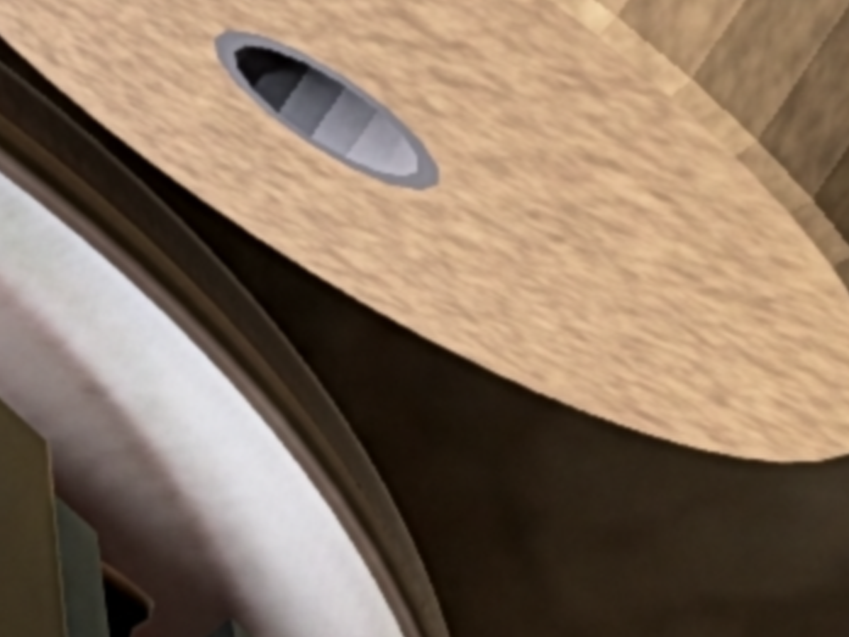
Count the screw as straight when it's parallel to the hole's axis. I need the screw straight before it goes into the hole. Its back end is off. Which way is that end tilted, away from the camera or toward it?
Away from the camera.
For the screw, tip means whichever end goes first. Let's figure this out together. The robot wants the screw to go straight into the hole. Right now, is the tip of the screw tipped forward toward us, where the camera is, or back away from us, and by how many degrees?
Forward toward us, 2 degrees.
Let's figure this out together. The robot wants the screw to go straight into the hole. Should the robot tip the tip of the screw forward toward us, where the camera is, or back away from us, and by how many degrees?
Back away from us, 2 degrees.
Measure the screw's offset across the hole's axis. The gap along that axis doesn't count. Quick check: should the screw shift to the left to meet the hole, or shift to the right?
It should shift to the left.
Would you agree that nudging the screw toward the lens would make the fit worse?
No
